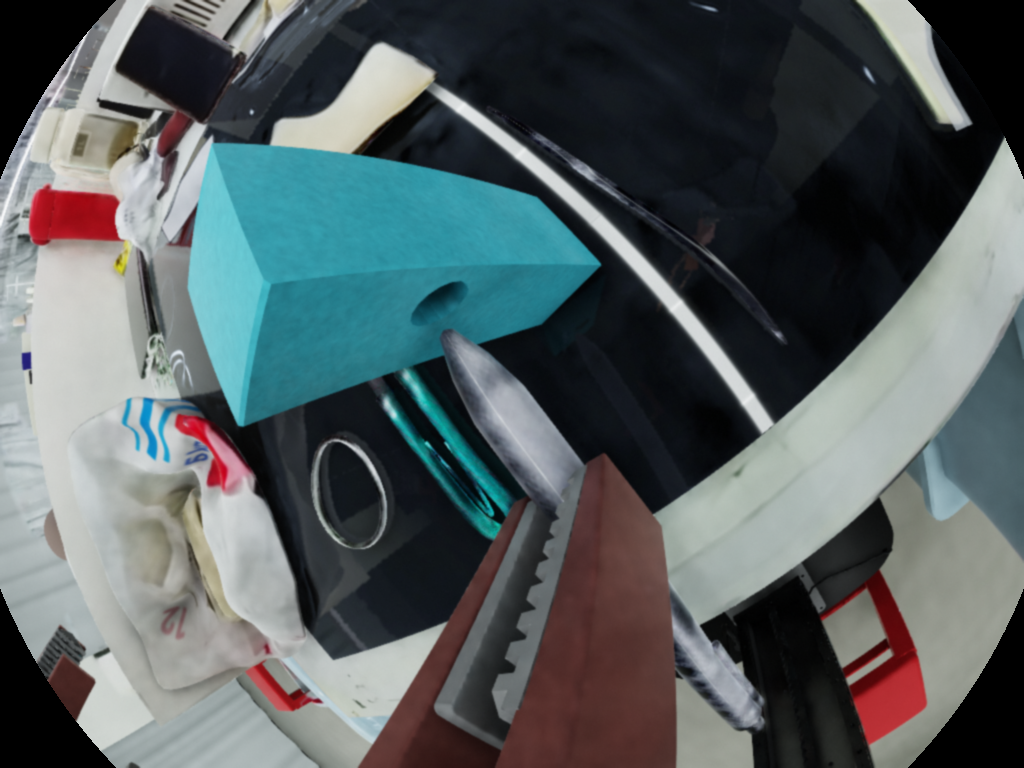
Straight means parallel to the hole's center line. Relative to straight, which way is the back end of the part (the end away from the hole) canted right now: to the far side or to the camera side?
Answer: Far side

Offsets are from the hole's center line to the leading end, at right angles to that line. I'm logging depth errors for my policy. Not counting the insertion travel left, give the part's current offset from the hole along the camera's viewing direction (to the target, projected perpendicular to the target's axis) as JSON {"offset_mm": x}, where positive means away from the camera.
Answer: {"offset_mm": 5.6}

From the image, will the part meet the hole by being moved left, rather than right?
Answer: No

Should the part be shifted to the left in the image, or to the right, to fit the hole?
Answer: It should be shifted to the right.
